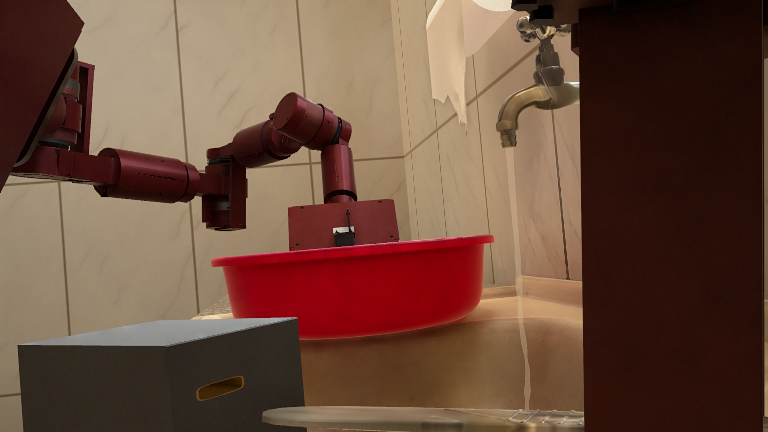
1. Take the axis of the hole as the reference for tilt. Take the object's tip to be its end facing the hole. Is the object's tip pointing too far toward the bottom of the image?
Yes

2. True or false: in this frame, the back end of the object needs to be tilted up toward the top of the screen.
False

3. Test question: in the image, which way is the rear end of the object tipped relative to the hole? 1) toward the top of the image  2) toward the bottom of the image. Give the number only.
1

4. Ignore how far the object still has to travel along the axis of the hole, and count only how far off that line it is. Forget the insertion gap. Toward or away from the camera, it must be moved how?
Away from the camera

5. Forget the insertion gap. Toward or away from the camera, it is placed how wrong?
Too much toward the camera

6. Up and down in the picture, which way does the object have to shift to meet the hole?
Up

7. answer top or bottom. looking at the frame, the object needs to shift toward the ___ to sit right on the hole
top

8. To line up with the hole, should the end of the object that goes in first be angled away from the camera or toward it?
away

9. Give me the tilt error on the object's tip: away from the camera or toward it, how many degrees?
Toward the camera, 3°
